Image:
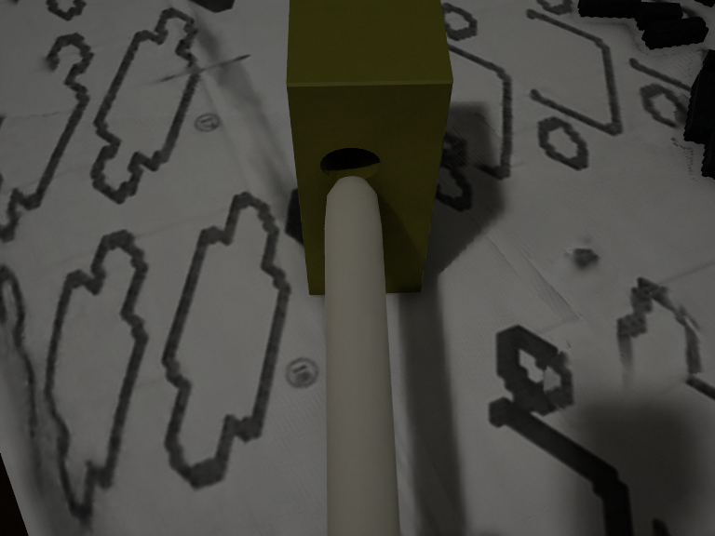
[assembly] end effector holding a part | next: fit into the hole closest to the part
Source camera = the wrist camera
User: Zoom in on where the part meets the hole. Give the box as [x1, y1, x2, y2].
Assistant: [160, 70, 470, 380]
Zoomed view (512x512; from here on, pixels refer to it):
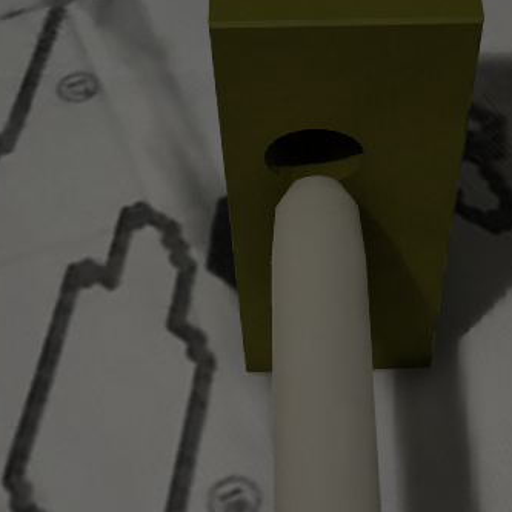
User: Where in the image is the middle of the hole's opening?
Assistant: [314, 157]
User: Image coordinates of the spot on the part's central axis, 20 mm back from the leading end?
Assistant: [320, 306]
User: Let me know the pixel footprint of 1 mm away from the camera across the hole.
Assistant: 5.0
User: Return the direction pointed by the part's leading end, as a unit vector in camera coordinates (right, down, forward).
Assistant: [-0.03, -0.82, 0.57]
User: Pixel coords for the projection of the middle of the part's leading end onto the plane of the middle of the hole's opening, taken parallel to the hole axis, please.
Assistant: [315, 172]
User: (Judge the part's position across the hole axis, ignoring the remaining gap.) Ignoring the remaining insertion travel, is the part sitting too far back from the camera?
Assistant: Yes.
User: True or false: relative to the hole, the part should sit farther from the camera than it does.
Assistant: False
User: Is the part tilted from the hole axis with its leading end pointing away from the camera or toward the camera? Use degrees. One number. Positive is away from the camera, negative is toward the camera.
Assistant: 0.7
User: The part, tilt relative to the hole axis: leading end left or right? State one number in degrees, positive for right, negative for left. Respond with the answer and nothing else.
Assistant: -0.1
